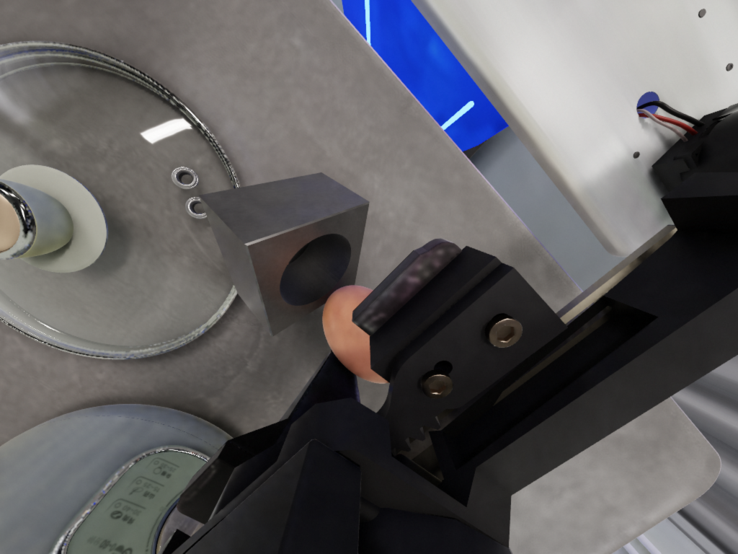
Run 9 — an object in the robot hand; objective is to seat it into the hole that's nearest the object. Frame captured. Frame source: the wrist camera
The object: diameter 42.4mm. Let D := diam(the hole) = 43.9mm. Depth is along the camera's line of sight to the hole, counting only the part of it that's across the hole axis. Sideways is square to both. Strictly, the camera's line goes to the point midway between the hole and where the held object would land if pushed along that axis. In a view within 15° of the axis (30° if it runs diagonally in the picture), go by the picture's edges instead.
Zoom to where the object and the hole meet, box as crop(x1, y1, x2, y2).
crop(260, 210, 430, 380)
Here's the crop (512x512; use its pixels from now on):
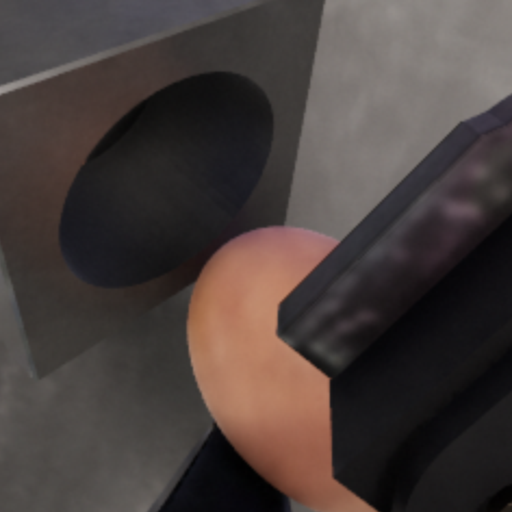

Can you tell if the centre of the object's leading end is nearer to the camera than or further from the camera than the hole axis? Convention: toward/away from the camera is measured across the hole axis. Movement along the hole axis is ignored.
Further

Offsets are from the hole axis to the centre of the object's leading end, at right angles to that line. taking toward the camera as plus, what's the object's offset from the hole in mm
-28 mm

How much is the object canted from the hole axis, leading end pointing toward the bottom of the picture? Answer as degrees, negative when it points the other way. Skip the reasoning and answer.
-8

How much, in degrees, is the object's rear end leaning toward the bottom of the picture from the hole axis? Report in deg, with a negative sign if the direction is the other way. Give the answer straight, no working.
+8

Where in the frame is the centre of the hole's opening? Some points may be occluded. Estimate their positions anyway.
(178, 186)

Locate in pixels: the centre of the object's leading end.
(228, 250)

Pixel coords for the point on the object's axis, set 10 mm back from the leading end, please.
(256, 286)

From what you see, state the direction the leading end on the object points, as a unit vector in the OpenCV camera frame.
[-0.62, -0.69, 0.37]

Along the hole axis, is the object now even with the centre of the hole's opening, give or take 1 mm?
Yes

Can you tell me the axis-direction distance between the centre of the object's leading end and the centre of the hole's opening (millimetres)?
1

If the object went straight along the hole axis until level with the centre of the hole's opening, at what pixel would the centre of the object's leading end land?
(225, 247)
